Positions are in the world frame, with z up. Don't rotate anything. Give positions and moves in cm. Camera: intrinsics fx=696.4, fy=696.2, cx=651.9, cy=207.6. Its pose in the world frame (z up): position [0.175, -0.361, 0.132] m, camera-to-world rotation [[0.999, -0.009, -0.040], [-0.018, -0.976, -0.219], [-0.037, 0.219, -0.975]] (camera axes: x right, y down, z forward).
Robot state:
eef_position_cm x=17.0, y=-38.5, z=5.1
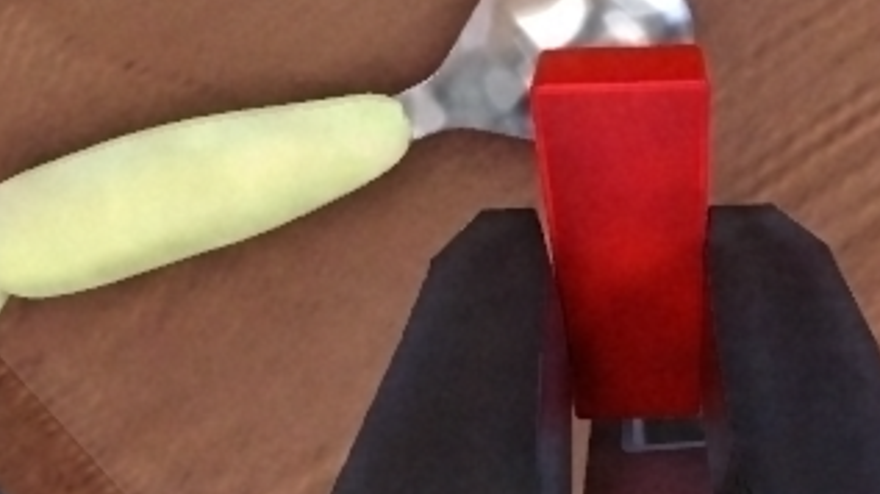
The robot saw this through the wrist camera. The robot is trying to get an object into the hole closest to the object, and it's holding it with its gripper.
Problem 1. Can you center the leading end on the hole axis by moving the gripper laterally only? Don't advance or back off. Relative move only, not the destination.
x=0.8, y=0.1, z=0.0
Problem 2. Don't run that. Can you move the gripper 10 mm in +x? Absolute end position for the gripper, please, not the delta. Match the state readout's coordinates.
x=18.0, y=-38.5, z=5.1
